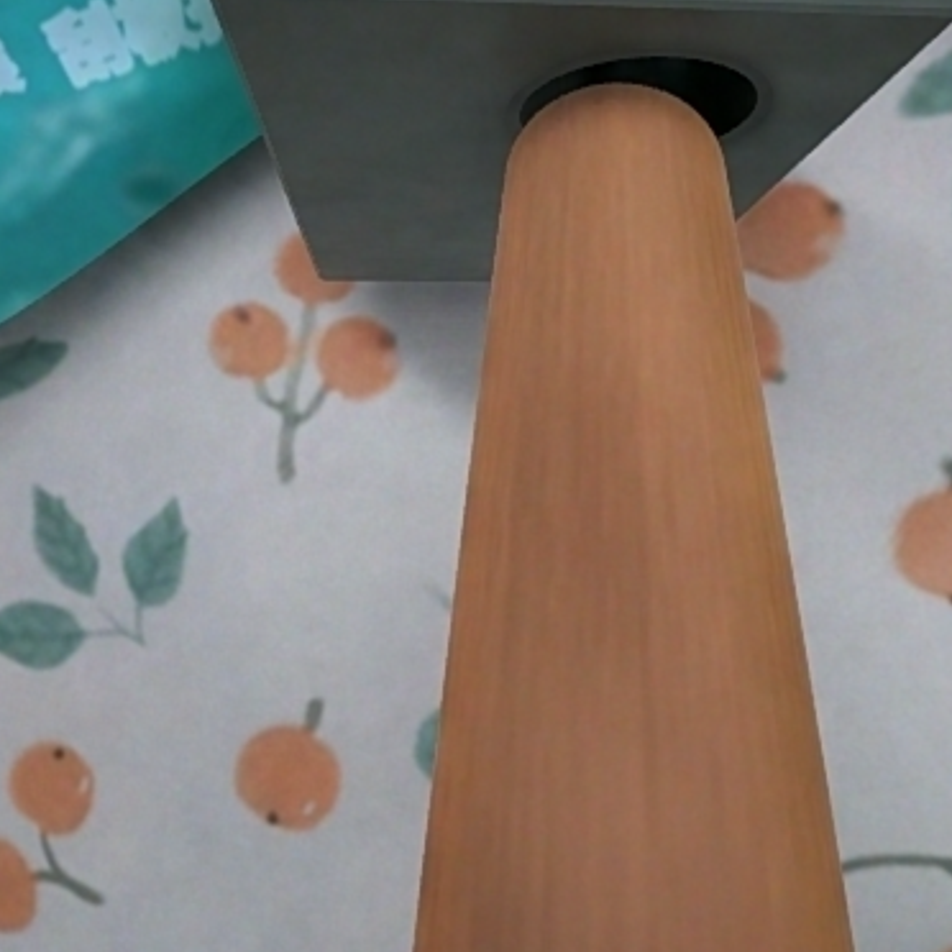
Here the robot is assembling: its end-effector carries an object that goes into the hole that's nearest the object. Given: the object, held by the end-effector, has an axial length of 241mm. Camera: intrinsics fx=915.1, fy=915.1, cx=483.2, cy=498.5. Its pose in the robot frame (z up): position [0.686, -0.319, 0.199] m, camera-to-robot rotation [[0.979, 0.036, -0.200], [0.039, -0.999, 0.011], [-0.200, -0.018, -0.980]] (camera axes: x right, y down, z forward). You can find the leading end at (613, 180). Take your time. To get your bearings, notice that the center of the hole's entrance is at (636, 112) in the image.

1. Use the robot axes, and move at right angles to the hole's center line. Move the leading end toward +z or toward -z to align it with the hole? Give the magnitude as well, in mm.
-z, 0.2 mm
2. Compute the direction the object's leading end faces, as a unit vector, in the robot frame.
[-0.08, 0.79, -0.60]
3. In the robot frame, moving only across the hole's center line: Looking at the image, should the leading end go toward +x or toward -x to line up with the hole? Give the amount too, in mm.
+x, 2.9 mm
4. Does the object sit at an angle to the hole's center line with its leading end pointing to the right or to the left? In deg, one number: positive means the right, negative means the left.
-1
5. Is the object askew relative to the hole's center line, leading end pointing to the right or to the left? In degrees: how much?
Left, 1 deg
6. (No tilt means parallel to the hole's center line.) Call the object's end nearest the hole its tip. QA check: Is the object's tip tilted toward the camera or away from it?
The tip is tilted 37° away from the camera.
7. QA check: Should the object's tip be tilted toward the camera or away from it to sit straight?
The tip should be tilted 37° toward the camera.
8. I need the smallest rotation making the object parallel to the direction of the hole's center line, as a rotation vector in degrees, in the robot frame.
[37, 2, -2]
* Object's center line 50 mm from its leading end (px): (618, 502)
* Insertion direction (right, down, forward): [-0.01, -1.00, 0.02]
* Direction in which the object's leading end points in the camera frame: [0.08, -0.79, 0.61]
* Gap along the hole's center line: 8.2 mm
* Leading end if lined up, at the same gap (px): (637, 179)
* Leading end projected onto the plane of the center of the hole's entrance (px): (612, 114)
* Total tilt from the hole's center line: 37 deg
